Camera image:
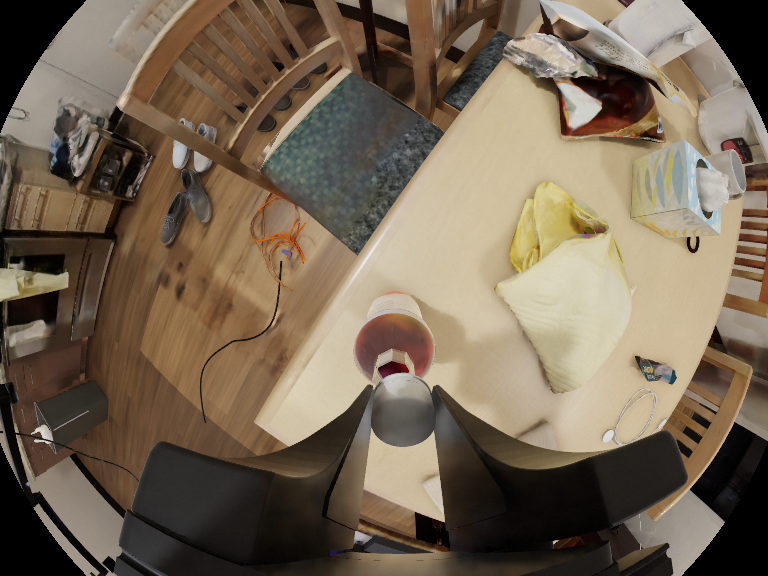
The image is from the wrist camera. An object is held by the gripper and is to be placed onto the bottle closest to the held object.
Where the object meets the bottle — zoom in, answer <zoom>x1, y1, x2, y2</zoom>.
<zoom>340, 330, 450, 440</zoom>
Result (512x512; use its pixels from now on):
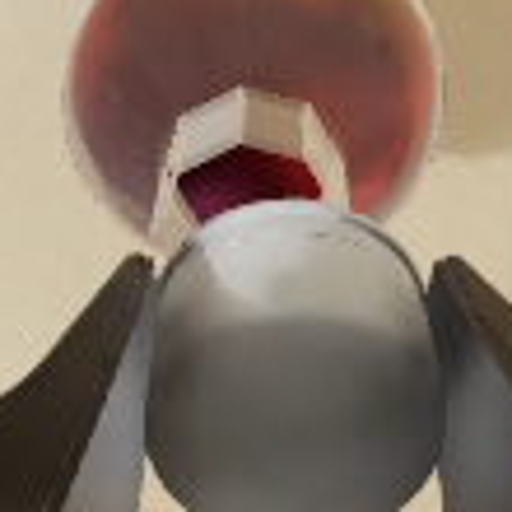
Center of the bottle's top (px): (248, 225)
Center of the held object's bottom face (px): (289, 319)
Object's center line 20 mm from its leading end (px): (292, 420)
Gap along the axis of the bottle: 22 mm
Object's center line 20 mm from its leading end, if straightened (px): (291, 408)
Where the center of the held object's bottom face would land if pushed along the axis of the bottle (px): (287, 242)
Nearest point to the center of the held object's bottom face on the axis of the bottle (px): (246, 300)

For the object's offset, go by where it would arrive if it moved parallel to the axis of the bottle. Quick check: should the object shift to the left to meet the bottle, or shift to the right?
It should shift to the left.

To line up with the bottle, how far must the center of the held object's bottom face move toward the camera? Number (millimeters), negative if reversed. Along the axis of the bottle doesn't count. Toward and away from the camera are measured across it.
3

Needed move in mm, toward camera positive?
3 mm

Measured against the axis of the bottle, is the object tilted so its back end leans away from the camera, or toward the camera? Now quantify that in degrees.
Away, 4 degrees

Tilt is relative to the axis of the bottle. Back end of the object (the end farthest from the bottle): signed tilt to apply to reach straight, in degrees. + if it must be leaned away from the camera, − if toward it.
-4°
